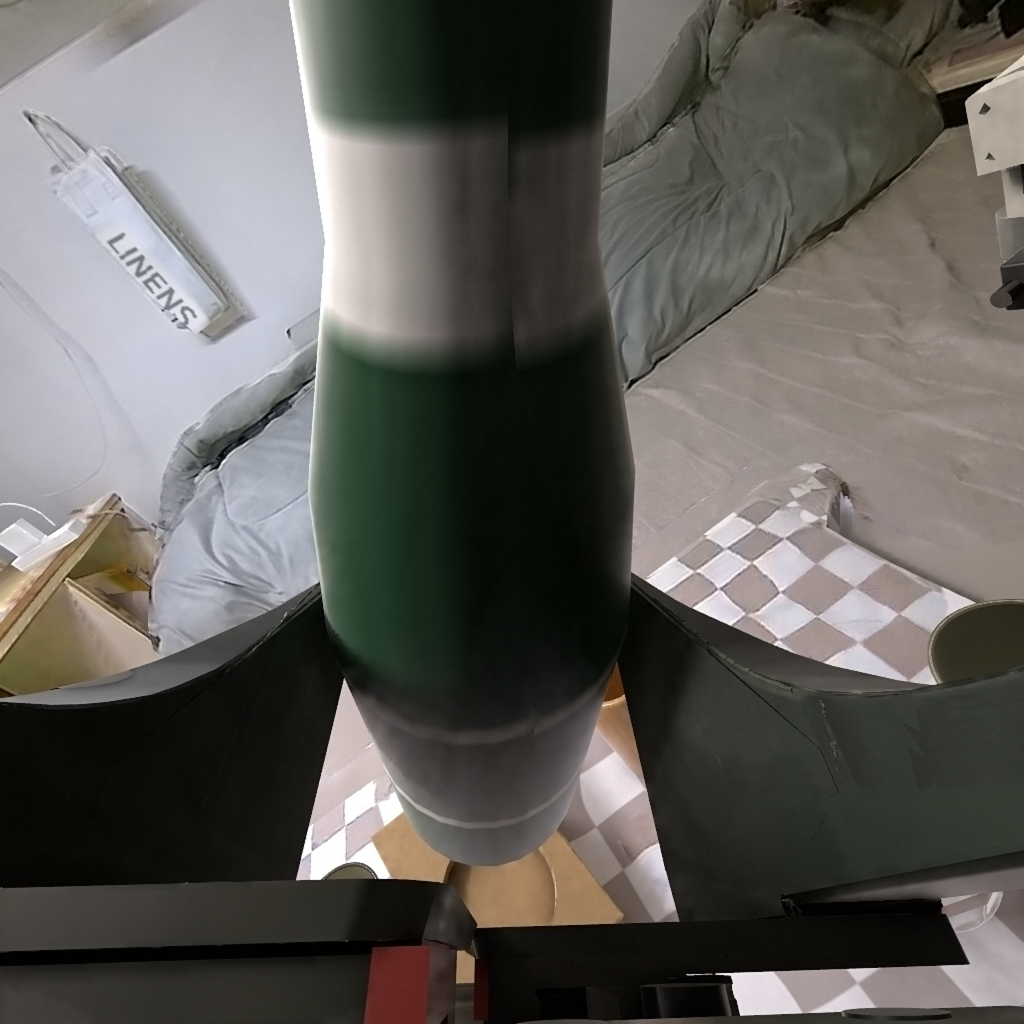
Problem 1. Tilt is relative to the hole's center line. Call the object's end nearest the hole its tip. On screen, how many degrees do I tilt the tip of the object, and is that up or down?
3°, down

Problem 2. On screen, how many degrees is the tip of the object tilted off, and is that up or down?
3°, up

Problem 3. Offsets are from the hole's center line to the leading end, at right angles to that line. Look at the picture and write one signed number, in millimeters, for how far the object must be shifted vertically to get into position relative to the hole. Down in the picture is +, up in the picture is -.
+4.4 mm

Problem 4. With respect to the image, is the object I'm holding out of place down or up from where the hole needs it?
up

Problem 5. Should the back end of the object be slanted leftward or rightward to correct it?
It should be slanted leftward.

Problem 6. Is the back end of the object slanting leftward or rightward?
It slants rightward.
